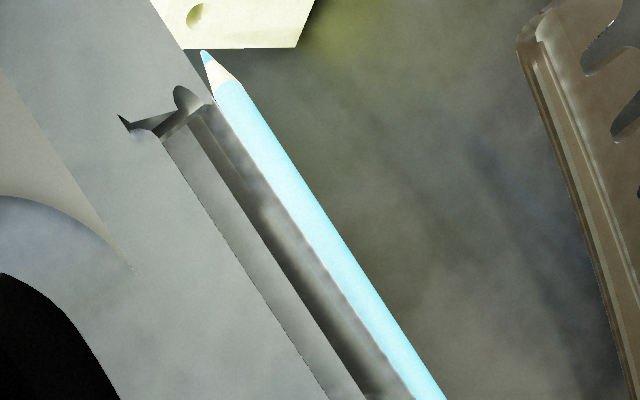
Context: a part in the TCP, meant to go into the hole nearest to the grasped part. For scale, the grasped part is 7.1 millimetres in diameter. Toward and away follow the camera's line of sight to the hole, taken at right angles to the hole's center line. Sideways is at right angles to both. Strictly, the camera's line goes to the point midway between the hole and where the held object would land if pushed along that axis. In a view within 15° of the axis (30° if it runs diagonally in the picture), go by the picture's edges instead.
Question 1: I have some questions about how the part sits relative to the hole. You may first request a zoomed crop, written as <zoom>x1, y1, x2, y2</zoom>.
<zoom>110, 0, 300, 190</zoom>
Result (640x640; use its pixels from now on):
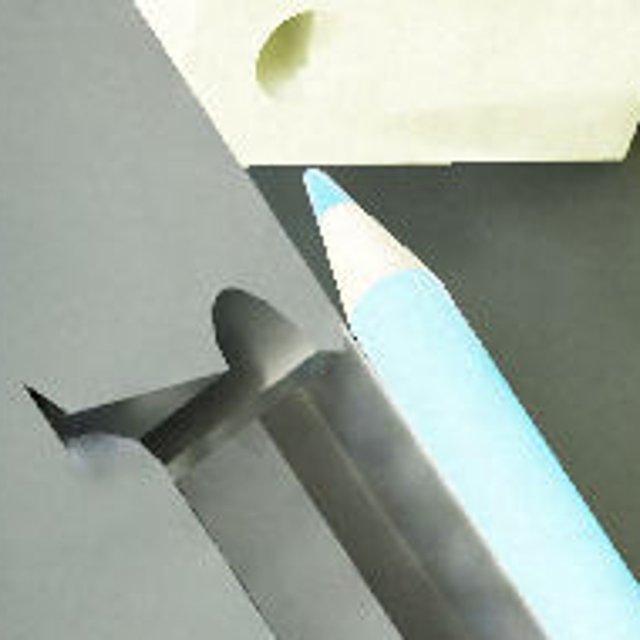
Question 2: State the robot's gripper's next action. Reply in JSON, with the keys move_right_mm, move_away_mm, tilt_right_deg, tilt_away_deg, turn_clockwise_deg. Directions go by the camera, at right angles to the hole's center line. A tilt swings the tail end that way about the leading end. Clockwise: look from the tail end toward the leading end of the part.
{"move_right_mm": 5.4, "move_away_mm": -2.9, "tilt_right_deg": 8, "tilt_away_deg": 0, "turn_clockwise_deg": 0}
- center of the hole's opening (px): (301, 56)
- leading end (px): (310, 172)
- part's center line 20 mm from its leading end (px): (430, 360)
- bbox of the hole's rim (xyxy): [256, 9, 346, 102]
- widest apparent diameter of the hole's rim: 106 px
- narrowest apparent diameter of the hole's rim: 76 px
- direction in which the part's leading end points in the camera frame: [-0.49, -0.74, 0.46]
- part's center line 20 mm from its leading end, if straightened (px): (462, 332)
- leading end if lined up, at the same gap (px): (344, 100)
